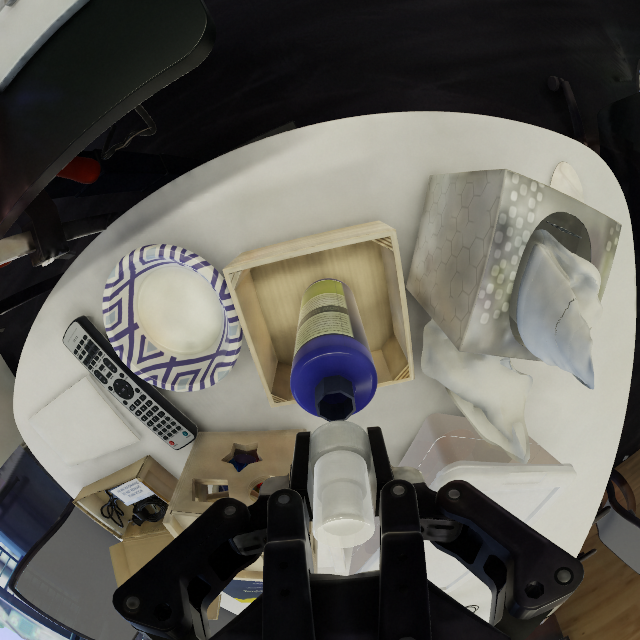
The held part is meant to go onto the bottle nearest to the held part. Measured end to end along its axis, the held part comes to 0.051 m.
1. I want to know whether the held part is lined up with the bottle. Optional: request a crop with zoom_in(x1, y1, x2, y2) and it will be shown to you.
zoom_in(220, 300, 480, 560)
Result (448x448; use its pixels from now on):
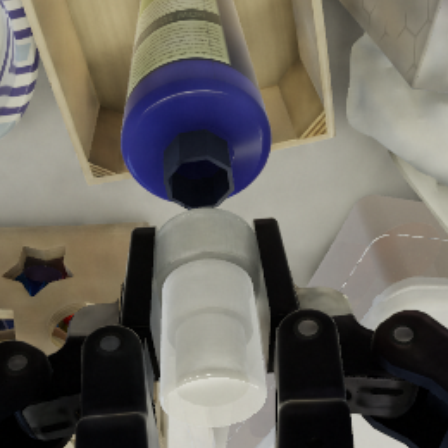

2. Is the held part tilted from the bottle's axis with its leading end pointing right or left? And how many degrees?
1 deg right

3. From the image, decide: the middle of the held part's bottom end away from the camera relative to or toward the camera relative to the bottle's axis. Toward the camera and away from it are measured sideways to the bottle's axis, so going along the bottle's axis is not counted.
away

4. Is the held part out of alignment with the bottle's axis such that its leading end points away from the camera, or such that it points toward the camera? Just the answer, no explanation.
away

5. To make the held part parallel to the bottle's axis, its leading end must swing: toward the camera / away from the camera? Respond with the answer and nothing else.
toward

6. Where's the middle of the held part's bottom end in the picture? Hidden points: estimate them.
(205, 247)

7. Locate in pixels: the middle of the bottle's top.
(199, 184)

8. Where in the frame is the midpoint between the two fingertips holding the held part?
(205, 248)

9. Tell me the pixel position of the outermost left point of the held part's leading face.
(154, 250)

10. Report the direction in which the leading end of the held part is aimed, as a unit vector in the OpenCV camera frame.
[0.01, -0.32, 0.95]

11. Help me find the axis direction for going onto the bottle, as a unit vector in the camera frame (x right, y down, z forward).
[0.00, -0.39, 0.92]

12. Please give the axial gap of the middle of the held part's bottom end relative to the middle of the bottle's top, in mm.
24

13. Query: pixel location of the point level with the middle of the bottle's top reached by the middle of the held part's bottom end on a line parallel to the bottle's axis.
(201, 191)

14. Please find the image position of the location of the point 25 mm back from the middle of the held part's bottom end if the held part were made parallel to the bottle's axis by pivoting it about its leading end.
(210, 318)

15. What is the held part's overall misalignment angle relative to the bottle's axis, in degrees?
4
